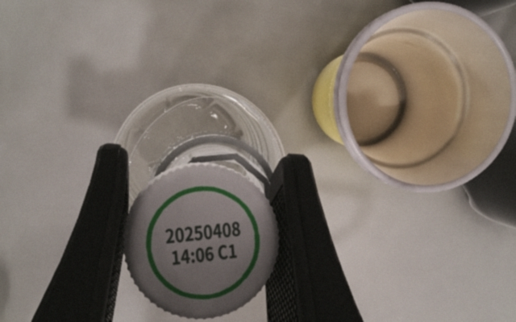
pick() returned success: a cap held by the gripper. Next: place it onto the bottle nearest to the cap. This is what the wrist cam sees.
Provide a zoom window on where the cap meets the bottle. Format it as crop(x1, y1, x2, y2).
crop(80, 62, 340, 322)
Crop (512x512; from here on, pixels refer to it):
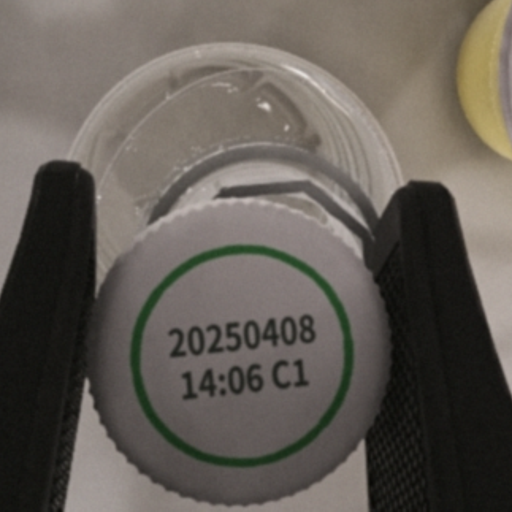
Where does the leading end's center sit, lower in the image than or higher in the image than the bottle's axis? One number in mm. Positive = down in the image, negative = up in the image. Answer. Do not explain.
+5.0
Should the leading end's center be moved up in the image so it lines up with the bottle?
yes
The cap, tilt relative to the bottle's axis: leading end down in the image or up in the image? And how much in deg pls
5° down
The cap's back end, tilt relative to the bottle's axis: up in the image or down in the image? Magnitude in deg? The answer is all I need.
5° up
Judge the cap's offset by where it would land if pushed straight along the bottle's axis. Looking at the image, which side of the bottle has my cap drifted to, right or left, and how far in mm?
Left, 5.0 mm
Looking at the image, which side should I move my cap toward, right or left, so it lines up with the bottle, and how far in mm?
Right, 5.0 mm
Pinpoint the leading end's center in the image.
(233, 337)
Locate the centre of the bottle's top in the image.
(275, 287)
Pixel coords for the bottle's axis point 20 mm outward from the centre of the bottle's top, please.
(296, 323)
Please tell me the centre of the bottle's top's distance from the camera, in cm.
13.5 cm
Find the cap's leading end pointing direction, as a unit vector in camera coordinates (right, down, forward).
[-0.17, -0.01, 0.99]
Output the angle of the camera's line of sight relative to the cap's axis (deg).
8
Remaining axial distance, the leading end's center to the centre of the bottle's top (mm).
Unclear when looking along the axis: roughly 0 to 10 mm. A side view would help.
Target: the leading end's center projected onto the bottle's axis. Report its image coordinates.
(278, 292)
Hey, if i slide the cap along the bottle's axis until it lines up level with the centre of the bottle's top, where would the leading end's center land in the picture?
(231, 332)
